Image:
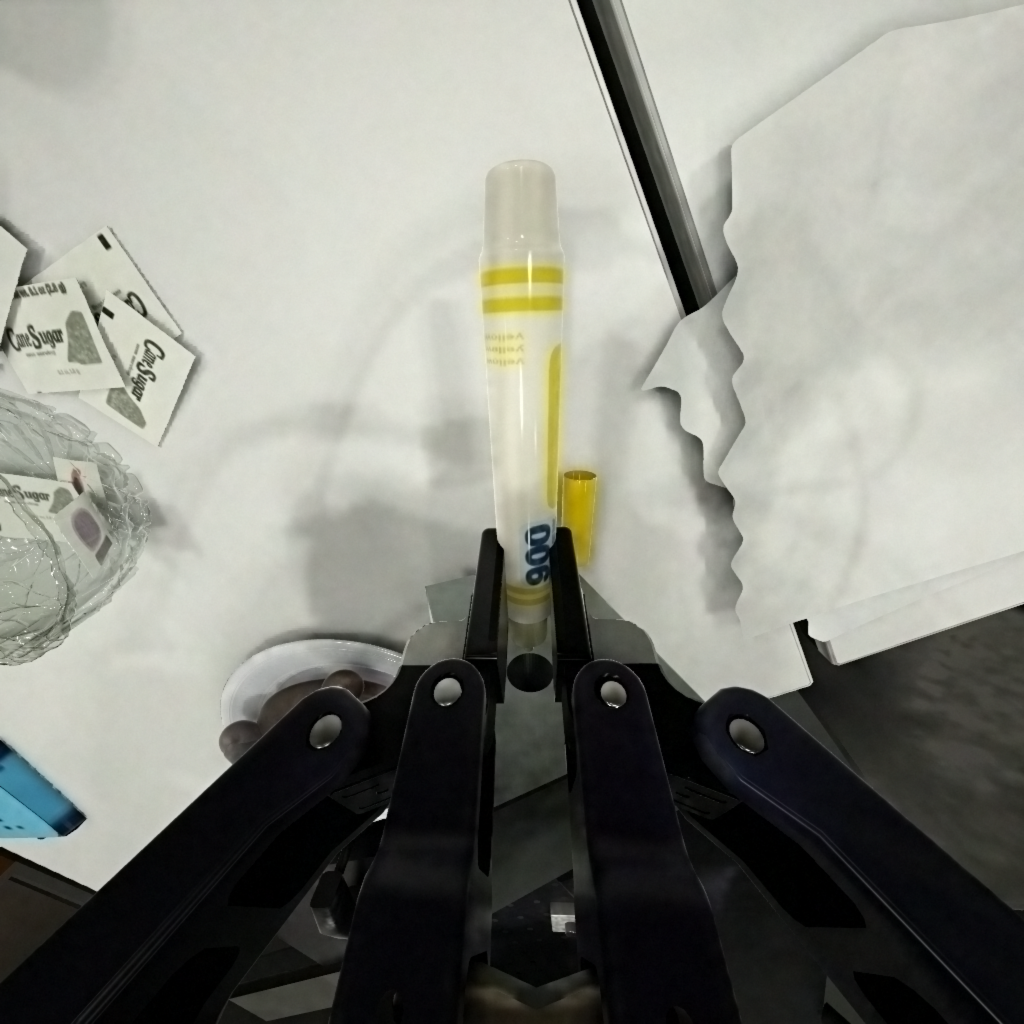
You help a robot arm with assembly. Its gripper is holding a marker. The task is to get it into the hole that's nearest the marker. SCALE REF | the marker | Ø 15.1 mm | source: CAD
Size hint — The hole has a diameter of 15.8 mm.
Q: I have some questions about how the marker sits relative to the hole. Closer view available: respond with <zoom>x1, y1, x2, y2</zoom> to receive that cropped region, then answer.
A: <zoom>360, 440, 660, 740</zoom>
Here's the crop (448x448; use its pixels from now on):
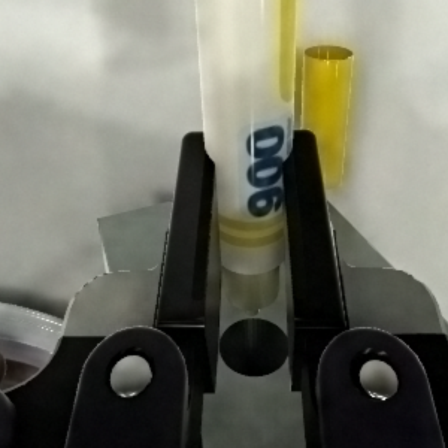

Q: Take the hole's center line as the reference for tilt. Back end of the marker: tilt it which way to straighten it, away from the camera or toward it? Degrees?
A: Away from the camera, 4.7°

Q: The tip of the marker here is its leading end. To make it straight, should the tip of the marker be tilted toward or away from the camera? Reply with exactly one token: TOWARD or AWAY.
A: TOWARD

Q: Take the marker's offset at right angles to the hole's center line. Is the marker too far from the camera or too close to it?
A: Too close to the camera, by 2.2 mm.

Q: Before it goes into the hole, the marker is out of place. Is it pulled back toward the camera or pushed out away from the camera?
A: Pulled back

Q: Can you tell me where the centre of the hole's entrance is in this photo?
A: [254, 345]

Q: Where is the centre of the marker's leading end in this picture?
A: [251, 313]

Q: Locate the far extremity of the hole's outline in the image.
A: [253, 318]

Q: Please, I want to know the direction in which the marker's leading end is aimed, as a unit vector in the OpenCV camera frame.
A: [0.04, 0.88, 0.48]

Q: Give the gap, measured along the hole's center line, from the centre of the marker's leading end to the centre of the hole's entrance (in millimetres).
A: 12.1 mm

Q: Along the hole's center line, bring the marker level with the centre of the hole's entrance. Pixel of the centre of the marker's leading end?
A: [252, 354]
